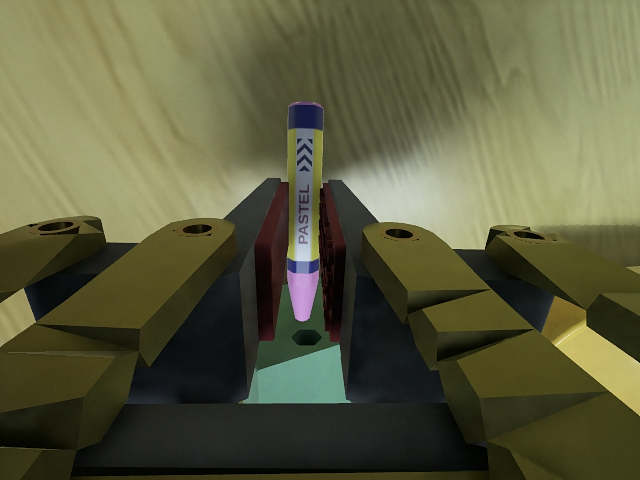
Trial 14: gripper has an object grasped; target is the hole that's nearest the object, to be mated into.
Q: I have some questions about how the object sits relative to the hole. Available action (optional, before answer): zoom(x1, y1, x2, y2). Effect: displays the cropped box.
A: zoom(220, 200, 420, 400)
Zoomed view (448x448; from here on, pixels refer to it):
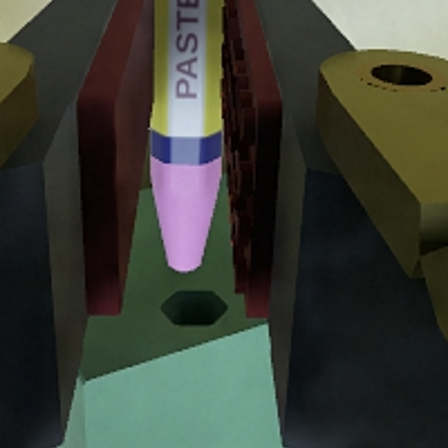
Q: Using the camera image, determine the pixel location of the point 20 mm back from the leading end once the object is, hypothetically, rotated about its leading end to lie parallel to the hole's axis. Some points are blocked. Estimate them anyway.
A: (184, 154)
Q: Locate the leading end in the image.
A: (184, 266)
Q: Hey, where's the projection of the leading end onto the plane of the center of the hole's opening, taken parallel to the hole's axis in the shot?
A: (184, 331)
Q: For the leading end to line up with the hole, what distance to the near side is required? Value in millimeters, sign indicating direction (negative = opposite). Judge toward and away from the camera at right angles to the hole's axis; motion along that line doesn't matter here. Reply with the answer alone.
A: -7.0
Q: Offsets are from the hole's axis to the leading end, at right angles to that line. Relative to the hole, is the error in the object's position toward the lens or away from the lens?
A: Toward the lens
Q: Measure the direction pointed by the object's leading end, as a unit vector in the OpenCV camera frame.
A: [-0.03, 0.98, 0.21]
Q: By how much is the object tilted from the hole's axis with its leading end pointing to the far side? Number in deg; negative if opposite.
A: -4
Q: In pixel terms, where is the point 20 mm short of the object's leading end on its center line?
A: (186, 151)
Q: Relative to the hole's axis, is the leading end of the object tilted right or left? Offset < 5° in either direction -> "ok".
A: ok
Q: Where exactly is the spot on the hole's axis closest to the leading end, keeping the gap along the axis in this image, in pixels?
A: (194, 245)
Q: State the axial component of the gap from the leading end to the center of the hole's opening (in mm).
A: 12.4
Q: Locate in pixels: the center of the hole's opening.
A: (194, 307)
